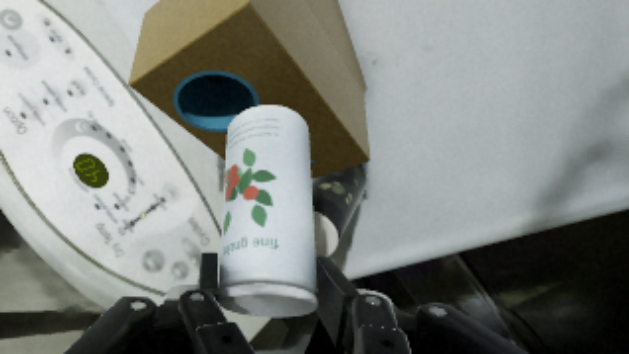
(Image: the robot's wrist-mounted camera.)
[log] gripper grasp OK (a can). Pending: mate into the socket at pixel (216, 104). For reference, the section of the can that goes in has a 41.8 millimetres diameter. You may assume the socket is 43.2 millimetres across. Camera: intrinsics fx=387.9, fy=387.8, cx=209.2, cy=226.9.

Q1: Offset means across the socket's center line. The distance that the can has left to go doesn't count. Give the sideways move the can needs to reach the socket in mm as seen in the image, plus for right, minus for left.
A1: -29 mm
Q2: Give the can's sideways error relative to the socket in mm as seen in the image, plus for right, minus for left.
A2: +29 mm
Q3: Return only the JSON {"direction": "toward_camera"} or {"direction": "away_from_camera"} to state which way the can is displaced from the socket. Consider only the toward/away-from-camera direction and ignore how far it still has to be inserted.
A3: {"direction": "toward_camera"}
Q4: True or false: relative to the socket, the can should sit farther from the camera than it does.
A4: True
